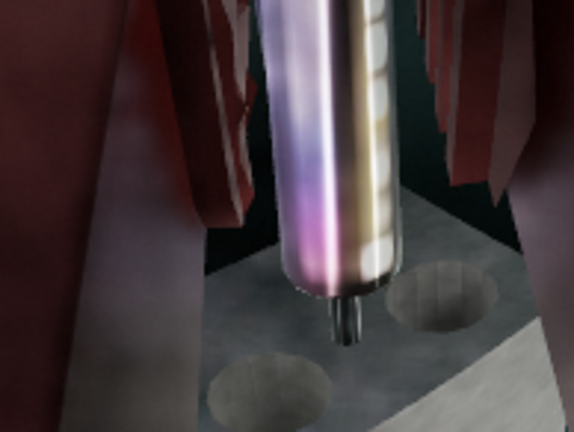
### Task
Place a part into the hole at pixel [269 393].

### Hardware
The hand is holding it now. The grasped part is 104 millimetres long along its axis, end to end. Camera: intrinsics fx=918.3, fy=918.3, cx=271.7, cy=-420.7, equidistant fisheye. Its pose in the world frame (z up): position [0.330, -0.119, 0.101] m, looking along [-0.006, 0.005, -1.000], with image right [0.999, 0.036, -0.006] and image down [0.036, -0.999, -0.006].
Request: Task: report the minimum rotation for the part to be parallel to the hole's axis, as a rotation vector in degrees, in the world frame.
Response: [4, 1, 1]
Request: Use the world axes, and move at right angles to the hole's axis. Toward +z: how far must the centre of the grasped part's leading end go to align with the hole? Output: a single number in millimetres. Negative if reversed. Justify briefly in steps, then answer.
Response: Move to the right ≈ -8.3 mm, along [0.99, 0.13, -0.06]
Move further from the camera ≈ -2.1 mm, along [-0.06, -0.01, -1.00]
z: -8.3 × -0.06 + -2.1 × -1.0 = 2.6 mm
Answer: 2.6
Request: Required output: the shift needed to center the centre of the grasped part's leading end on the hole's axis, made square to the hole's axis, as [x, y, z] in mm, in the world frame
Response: [-8.1, -1.1, 2.6]
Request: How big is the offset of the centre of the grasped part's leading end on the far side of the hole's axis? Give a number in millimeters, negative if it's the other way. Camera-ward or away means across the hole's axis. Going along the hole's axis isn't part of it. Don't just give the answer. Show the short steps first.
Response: Leading end at [346, 339], hole at [269, 393]
Gap along the axis ≈ 5.5 mm
Pushed straight in, it lands at [349, 370]
Its miss has a component of 13.9 px further from the camera
Scale that way ≈ 6.59 px/mm
Offset = 13.9 / 6.59 = 2.1 mm
Answer: 2.1
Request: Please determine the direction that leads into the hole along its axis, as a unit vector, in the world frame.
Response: [0.13, -0.99, 0.00]
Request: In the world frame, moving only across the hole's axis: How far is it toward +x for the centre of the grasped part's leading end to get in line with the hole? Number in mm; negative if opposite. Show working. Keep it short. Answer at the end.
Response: Move to the right ≈ -8.3 mm, along [0.99, 0.13, -0.06]
Move further from the camera ≈ -2.1 mm, along [-0.06, -0.01, -1.00]
x: -8.3 × 0.99 + -2.1 × -0.06 = -8.1 mm
Answer: -8.1
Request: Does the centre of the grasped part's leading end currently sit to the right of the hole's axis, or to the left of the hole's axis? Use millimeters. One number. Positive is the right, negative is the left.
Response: 8.3
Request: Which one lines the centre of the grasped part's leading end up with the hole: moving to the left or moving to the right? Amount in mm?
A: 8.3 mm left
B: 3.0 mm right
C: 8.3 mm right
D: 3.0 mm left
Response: A
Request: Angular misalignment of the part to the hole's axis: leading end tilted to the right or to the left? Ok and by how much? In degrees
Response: Left, 1°
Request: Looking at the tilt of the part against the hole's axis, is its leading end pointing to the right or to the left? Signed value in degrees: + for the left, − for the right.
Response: 1
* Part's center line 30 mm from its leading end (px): [331, 101]
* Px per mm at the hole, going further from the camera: 6.7
